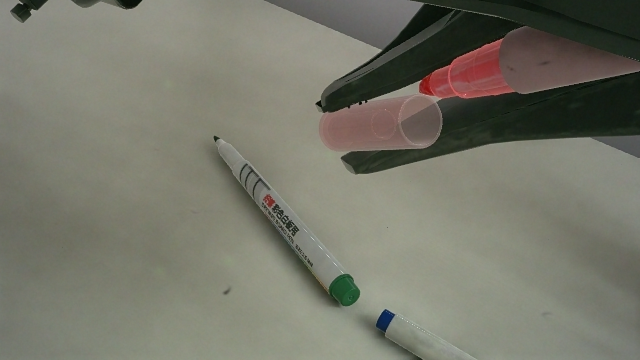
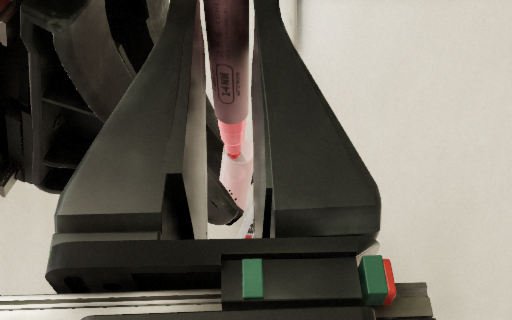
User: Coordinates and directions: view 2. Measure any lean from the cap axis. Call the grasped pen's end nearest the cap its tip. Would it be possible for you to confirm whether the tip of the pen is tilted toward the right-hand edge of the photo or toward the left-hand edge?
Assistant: It is tilted toward the right-hand edge.

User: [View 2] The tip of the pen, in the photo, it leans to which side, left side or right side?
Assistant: right

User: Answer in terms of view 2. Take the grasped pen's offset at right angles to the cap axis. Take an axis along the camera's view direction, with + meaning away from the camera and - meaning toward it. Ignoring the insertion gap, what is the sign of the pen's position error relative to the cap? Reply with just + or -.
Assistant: -

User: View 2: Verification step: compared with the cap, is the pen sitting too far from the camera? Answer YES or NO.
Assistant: NO

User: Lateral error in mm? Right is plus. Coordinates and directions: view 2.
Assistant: -1.8 mm

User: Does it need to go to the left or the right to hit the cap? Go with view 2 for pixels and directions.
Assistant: right

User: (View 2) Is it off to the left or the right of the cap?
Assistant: left
